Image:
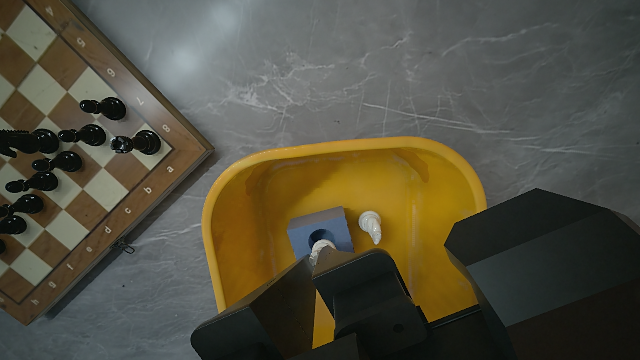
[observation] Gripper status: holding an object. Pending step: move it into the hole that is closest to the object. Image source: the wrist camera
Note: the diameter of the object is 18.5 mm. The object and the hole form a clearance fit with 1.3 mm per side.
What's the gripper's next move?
Tilt the object's rear end 10 degrees right and 19 degrees away from the camera, pivoting on its leading end. Shift the object 1.8 mm left and 5.7 mm toward the camera. Then slide it straight in.

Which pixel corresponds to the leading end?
[324, 251]

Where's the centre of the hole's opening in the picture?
[321, 241]

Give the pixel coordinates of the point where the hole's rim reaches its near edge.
[321, 228]

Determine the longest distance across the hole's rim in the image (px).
27 px

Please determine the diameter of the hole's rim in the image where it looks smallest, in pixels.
25 px

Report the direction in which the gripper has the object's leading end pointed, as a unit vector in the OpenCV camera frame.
[0.18, 0.11, 0.98]

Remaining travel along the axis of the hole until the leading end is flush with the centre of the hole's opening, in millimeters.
4.8 mm

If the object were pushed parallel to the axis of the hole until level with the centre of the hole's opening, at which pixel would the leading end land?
[324, 248]
